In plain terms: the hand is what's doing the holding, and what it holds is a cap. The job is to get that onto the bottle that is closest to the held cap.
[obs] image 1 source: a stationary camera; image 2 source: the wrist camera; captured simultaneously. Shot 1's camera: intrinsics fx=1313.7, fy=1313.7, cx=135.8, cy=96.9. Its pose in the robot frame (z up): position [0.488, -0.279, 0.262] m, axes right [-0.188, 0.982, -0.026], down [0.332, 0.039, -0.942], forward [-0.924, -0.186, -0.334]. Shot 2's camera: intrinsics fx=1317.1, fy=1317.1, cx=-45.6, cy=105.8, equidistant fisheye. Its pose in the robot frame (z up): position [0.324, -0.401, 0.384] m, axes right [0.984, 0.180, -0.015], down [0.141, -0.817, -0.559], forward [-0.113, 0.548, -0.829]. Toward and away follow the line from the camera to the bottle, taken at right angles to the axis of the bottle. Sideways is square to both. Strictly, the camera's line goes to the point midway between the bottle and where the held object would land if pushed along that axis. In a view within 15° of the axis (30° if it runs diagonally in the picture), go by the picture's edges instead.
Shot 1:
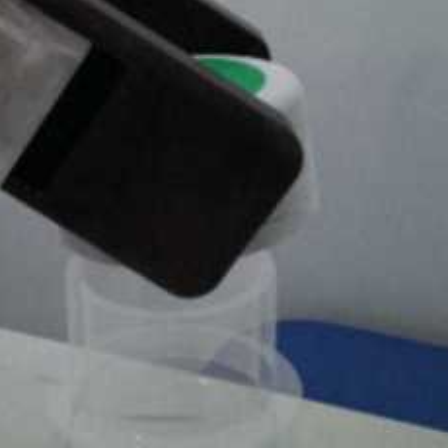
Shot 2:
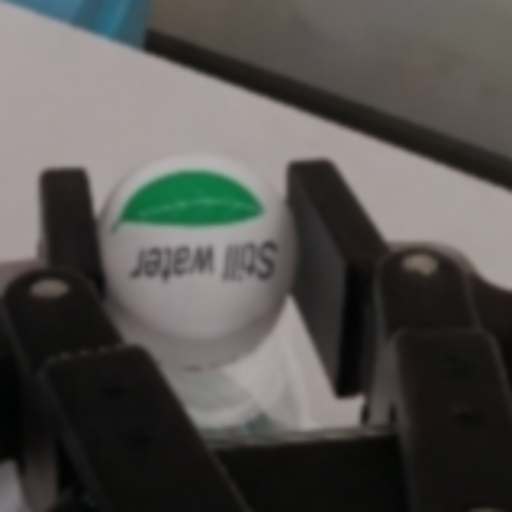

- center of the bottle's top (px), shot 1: (170,266)
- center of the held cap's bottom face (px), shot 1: (186,213)
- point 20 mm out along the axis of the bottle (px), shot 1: (167,111)
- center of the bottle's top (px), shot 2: (221,299)
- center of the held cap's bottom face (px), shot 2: (187,277)
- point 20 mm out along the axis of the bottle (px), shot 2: (243,242)
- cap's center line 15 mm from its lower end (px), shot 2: (197,242)
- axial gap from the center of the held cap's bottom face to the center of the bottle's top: 4.2 mm
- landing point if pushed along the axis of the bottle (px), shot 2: (183,289)
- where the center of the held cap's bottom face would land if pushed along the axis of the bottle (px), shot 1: (186,243)
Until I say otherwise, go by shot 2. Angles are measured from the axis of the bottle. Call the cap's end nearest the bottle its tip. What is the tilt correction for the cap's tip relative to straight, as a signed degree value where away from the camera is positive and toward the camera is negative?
-6°
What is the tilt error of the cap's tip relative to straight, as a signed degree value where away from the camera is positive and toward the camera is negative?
+6°
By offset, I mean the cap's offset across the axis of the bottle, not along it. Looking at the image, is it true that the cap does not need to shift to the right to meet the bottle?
No
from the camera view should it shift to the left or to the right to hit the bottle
to the right
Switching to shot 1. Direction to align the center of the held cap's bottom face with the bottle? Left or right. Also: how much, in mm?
left, 2.0 mm
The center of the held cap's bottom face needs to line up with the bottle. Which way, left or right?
left
